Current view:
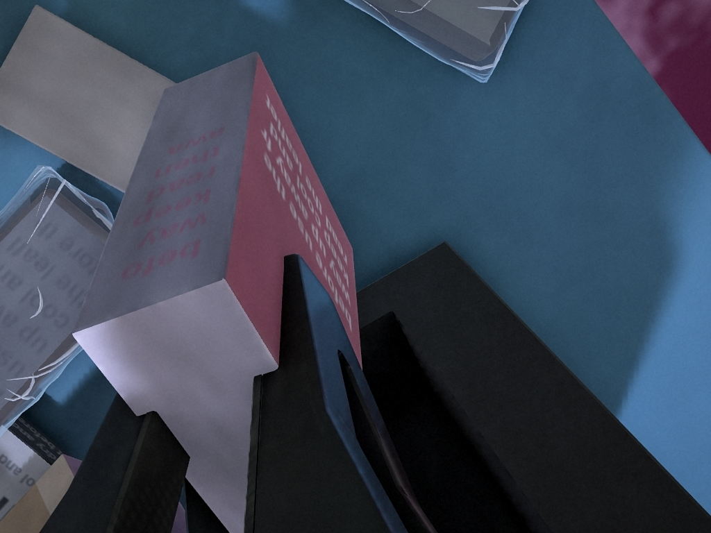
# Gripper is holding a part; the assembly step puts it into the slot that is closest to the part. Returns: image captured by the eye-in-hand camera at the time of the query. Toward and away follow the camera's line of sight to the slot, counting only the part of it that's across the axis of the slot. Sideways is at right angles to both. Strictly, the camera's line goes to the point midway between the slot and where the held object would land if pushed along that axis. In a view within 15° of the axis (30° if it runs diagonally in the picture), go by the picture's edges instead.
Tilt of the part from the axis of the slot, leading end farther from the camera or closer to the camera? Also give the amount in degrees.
1.2 degrees closer
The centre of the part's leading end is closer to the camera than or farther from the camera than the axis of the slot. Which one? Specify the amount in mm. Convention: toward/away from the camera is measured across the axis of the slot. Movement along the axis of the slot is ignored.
0.4 mm closer
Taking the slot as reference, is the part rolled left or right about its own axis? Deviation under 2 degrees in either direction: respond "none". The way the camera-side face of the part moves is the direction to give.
left
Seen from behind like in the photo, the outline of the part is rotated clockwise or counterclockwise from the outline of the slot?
clockwise
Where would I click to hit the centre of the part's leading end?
[312, 376]
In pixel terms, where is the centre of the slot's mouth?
[410, 436]
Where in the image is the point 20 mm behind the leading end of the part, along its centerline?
[264, 294]
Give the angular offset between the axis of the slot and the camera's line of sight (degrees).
43.0
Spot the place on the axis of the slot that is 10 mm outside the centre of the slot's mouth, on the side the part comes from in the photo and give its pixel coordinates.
[392, 404]
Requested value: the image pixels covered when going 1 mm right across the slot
5.0
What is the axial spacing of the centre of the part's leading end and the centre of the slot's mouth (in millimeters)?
26.6
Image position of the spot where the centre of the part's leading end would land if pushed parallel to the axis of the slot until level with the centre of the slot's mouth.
[367, 464]
